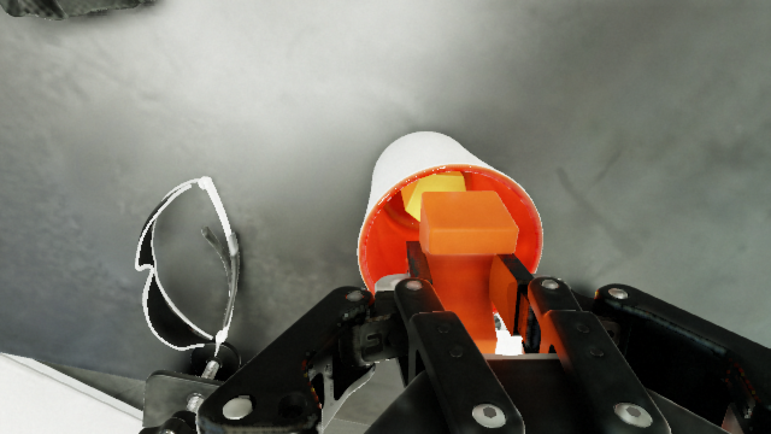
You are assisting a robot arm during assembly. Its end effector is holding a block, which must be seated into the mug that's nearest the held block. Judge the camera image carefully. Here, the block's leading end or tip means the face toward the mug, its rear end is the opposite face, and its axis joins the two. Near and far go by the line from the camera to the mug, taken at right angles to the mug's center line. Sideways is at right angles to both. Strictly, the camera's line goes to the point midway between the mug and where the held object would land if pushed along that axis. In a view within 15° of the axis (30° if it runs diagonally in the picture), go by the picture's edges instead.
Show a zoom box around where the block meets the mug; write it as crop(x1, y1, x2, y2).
crop(260, 70, 590, 400)
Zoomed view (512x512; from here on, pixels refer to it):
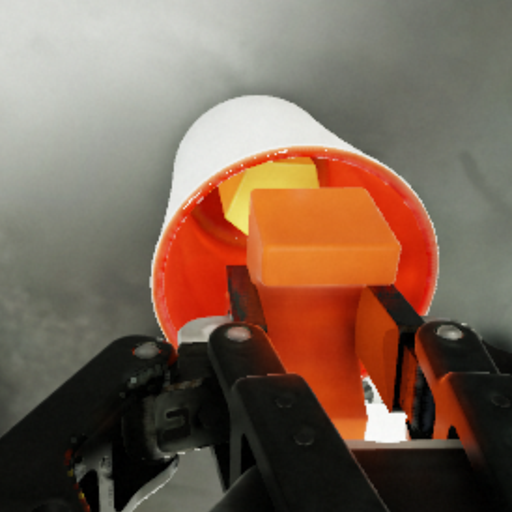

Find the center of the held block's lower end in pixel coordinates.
[298, 286]

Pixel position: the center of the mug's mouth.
[296, 285]

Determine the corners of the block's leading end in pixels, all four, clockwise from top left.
[249, 186], [366, 185], [338, 369], [239, 371]

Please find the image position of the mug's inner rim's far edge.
[335, 386]

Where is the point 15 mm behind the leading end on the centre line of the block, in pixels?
[308, 319]

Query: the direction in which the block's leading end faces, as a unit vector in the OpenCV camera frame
[-0.03, -0.49, 0.87]

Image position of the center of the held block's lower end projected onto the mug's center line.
[309, 320]

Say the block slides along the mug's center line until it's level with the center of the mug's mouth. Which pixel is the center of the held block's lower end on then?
[285, 254]

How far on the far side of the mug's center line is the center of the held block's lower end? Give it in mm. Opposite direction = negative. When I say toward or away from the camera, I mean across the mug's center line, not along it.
-11.6

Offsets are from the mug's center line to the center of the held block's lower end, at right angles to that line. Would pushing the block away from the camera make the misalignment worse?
No

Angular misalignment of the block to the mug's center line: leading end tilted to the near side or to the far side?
near side

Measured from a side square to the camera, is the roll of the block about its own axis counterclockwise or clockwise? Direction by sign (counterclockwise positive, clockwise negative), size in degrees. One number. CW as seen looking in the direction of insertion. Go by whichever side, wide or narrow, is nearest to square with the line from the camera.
-19
